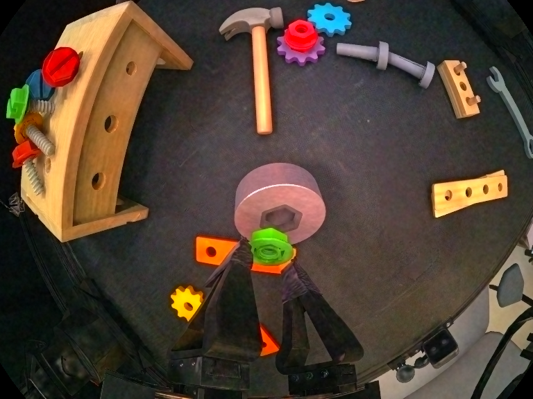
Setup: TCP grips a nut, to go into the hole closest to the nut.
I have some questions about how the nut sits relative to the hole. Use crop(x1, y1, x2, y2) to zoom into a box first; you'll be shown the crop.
crop(210, 170, 310, 270)
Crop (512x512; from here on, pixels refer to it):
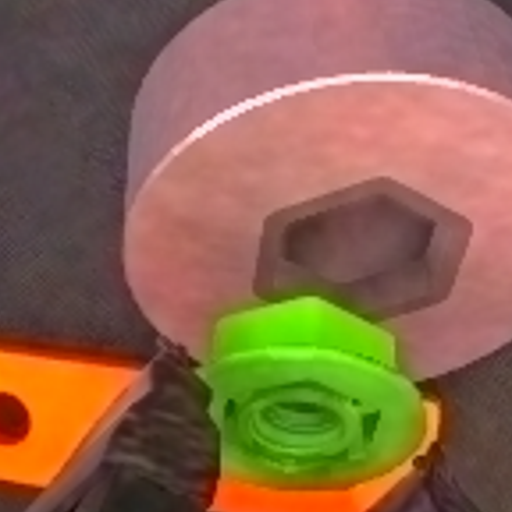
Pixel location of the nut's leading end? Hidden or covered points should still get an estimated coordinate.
(300, 356)
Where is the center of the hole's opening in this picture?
(361, 260)
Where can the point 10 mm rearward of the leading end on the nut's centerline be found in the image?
(298, 414)
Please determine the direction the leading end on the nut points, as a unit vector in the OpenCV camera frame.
[0.04, -0.68, 0.74]
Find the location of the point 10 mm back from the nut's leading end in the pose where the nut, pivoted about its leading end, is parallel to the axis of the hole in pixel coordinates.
(305, 415)
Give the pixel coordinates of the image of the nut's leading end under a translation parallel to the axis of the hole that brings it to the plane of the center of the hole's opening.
(292, 266)
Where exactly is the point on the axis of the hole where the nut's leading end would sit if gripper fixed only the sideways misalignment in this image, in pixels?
(374, 349)
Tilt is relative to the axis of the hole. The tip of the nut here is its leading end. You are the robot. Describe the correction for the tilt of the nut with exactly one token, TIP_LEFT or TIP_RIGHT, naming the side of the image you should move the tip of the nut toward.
TIP_LEFT
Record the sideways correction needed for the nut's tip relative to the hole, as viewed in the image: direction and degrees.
Left, 6°
